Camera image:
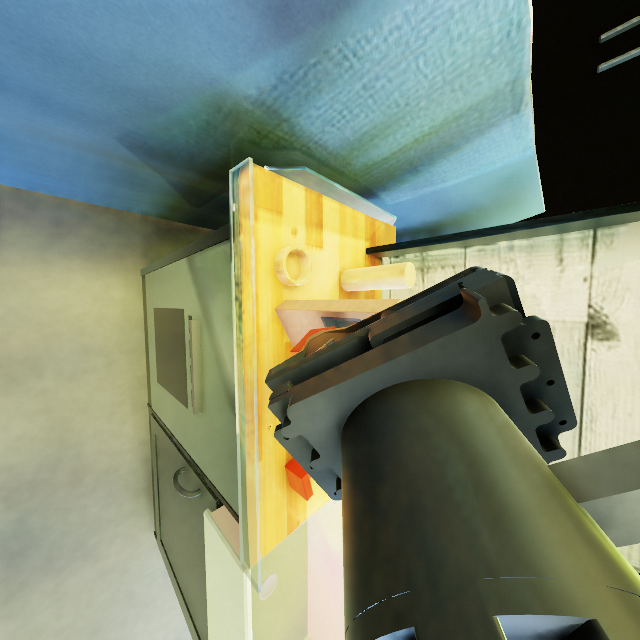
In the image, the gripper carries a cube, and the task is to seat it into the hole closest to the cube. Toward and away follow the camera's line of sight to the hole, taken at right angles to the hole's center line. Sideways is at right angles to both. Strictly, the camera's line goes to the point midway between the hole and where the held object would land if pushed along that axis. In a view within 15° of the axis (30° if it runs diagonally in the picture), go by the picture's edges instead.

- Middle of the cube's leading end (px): (331,341)
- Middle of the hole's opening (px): (346,336)
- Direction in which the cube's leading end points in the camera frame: [0.58, -0.61, 0.54]
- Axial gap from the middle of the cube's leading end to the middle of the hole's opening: 11.5 mm
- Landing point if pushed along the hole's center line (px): (339,333)
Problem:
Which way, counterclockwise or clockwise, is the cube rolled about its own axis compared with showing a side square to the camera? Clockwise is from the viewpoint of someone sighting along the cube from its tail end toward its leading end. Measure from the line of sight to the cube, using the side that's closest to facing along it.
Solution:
Clockwise
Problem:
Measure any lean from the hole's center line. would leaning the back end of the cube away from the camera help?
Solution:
no
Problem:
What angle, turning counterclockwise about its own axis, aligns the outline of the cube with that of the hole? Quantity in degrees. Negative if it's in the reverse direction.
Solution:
-12
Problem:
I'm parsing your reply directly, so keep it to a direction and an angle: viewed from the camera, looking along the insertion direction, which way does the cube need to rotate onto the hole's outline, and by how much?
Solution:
clockwise 12°
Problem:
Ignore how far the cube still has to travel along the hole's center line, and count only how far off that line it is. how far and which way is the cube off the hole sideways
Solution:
6.2 mm left
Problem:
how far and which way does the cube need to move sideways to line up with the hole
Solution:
6.2 mm right
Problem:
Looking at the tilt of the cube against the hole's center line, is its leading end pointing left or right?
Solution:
Left
